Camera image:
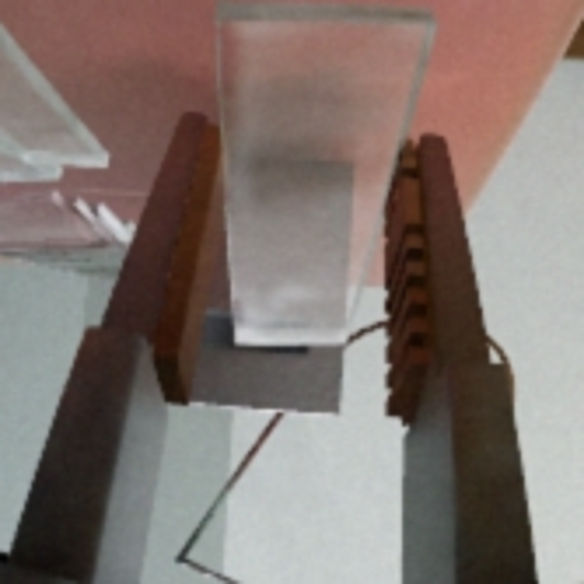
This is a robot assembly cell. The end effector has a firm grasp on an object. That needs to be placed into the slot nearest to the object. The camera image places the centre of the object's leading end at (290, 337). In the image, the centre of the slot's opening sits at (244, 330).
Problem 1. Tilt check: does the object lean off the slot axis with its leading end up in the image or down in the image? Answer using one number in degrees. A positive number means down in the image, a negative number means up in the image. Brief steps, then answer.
Leading end at (290, 337)
50 mm back along its center line: (302, 218)
If it were straight, that would be at (285, 326)
The difference has a component of 111.6 px up in the image
At about 6.07 px/mm, that's 111.6 / 6.07 = 18.4 mm
Its tail end leans asin(18.4 / 50) = 22° that way, so its leading end points down in the image
So: 22
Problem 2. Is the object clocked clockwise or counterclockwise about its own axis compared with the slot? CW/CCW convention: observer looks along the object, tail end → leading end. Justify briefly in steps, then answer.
Across its leading end, its midline runs from (235, 336) to (345, 336)
Matched to the slot, that would run from (235, 332) to (345, 341)
So it's rolled about 5° counterclockwise
So: Counterclockwise
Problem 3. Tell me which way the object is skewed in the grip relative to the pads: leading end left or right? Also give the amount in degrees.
0°
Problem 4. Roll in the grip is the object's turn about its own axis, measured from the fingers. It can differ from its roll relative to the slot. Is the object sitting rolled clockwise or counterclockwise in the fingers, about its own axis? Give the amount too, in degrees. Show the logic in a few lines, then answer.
Across its leading end, its midline runs from (235, 336) to (345, 336)
Square in the fingers, that would run from (235, 331) to (345, 341)
So it's rolled about 6° counterclockwise
So: 6° counterclockwise
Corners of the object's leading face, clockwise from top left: (235, 329), (345, 329), (346, 343), (235, 344)
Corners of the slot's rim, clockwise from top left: (182, 306), (311, 317), (308, 355), (178, 343)
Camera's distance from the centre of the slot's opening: 15.4 cm
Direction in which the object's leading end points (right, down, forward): [-0.04, 0.62, 0.78]
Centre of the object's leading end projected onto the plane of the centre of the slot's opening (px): (291, 337)
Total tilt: 22°
